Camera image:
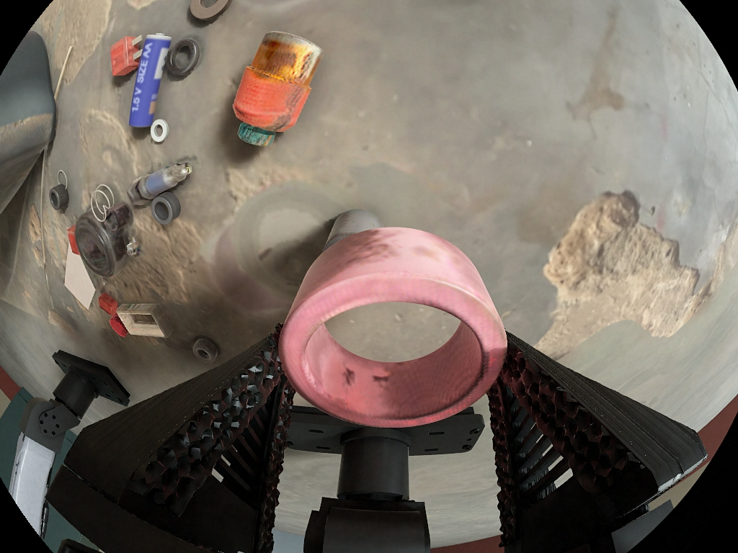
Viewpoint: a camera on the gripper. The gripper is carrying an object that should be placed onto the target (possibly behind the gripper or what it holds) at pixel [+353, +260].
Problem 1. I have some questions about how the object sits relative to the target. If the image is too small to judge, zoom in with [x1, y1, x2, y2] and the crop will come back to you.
[190, 130, 510, 450]
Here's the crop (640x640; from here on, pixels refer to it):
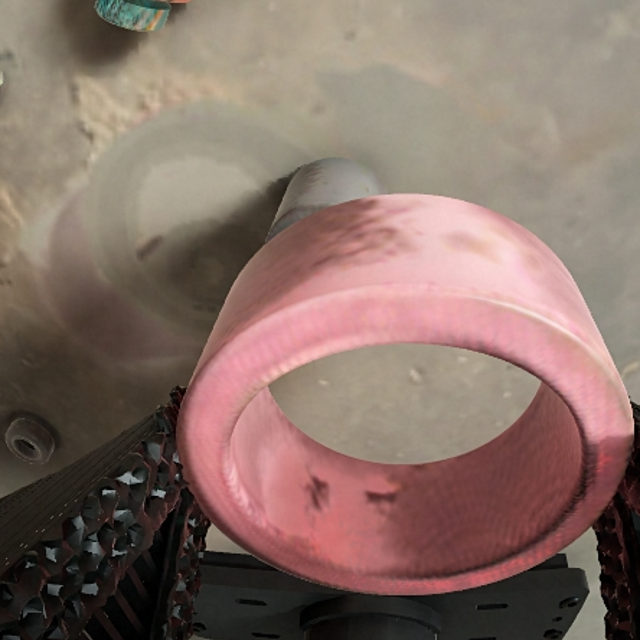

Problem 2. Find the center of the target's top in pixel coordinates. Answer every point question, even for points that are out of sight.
(325, 261)

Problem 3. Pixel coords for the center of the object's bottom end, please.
(404, 367)

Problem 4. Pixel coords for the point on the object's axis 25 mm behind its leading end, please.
(405, 468)

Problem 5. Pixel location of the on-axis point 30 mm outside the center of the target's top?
(308, 346)

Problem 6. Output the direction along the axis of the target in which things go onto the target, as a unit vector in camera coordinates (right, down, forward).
[0.05, -0.54, 0.84]

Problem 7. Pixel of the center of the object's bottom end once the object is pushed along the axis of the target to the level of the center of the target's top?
(402, 291)

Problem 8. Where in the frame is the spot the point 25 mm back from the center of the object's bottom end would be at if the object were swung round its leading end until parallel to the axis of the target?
(405, 470)

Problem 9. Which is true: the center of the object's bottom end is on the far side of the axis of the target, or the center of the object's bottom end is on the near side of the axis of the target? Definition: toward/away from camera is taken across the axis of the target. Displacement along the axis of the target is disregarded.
Far side

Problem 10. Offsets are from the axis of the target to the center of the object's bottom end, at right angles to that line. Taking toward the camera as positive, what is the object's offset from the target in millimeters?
-6 mm

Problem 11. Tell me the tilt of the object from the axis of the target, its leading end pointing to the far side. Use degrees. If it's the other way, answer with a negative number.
1.1
